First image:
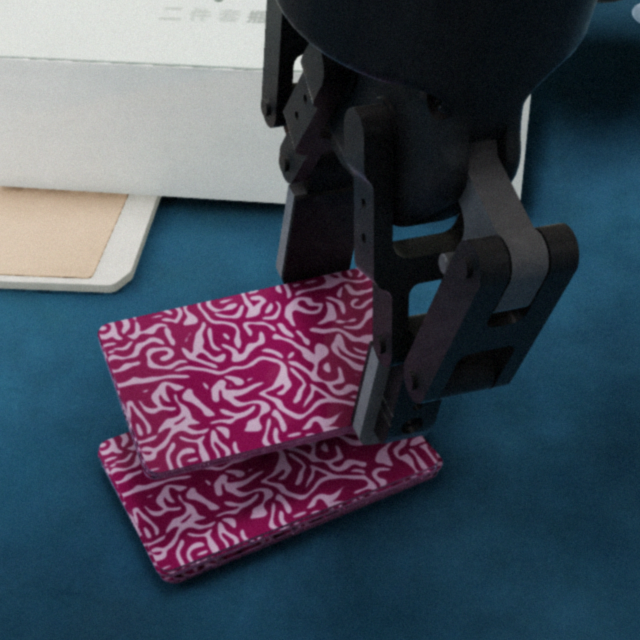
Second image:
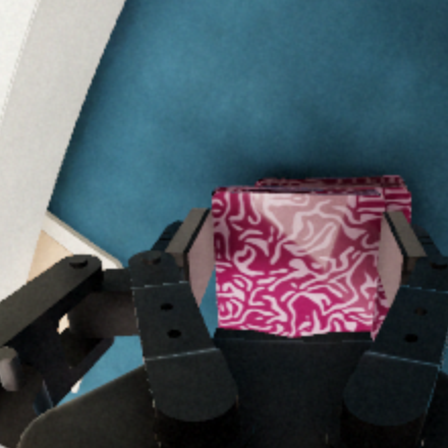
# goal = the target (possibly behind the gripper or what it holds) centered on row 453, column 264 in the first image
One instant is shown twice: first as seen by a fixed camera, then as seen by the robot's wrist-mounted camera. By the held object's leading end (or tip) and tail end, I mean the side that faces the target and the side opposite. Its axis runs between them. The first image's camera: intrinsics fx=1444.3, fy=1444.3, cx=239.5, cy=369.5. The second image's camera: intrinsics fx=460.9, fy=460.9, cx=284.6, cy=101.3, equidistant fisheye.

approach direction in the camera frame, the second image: [0.21, -0.29, 0.94]

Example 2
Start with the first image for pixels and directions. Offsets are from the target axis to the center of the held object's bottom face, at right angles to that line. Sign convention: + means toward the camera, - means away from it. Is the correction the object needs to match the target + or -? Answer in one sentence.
The correction is +.
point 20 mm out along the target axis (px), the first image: (257, 404)
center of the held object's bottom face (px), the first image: (265, 372)
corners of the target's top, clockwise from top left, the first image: (94, 443), (355, 347), (444, 464), (160, 576)
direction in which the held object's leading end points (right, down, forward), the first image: [-0.03, 0.64, 0.76]
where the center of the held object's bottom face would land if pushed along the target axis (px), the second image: (302, 265)
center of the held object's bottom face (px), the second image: (294, 294)
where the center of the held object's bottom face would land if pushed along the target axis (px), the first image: (271, 417)
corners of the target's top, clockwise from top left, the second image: (255, 185), (412, 187), (401, 355), (276, 348)

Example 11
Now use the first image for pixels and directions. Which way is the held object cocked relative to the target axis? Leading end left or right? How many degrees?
left, 7°

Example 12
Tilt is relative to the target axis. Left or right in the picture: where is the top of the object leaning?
Right
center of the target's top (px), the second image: (336, 282)

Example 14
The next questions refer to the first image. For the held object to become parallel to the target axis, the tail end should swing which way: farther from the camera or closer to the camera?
farther

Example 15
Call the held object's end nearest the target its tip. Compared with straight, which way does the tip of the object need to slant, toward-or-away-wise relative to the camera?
Toward the camera
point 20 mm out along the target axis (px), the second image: (329, 314)

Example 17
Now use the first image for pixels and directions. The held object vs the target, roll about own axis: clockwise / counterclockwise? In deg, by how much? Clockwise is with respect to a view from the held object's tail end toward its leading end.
clockwise, 5°

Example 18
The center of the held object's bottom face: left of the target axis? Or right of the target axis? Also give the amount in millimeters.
right, 3.4 mm

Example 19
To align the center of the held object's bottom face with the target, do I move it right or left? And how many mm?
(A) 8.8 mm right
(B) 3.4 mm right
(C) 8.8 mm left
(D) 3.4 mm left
D

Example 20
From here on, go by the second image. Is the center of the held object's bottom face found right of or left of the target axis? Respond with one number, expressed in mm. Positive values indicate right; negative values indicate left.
-14.6
